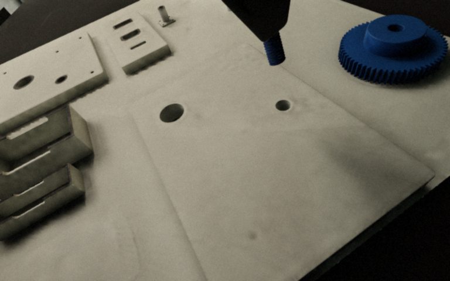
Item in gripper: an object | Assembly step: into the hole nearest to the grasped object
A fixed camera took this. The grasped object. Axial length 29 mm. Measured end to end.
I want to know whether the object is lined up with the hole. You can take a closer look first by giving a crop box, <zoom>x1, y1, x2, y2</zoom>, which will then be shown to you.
<zoom>220, 10, 350, 140</zoom>
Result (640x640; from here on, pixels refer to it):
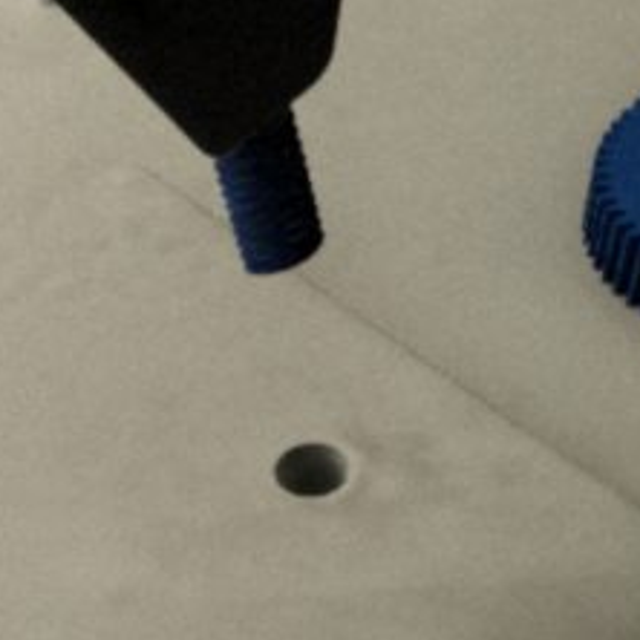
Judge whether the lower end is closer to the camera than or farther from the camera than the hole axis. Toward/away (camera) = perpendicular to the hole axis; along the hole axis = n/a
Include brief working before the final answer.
Lower end at (283, 252), hole at (312, 469)
Gap along the axis ≈ 34.6 mm
Pushed straight in, it lands at (292, 495)
Its miss has a component of 25.1 px closer to the camera
Scale that way ≈ 5.97 px/mm
Offset = 25.1 / 5.97 = 4.2 mm
Final answer: Closer
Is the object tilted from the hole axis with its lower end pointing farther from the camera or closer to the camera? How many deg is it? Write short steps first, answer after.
If it were straight, the object would be seen about 54° from end-on
It's seen about 65° from end-on
Its upper end leans 65 - 54 = 11° farther from the camera, so its lower end points closer to the camera
Final answer: Closer, 11 deg
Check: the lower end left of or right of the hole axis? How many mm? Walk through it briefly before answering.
Lower end at (283, 252), hole at (312, 469)
Gap along the axis ≈ 34.6 mm
Pushed straight in, it lands at (292, 495)
Its miss has a component of 20.6 px left
Scale that way ≈ 8.43 px/mm
Offset = 20.6 / 8.43 = 2.4 mm
Final answer: Left, 2.4 mm
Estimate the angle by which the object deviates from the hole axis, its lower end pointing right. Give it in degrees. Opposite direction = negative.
12
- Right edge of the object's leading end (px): (325, 239)
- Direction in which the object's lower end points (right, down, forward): [0.38, 0.69, 0.61]
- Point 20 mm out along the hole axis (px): (310, 340)
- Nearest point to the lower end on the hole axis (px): (308, 223)
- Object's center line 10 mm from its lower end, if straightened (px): (280, 158)
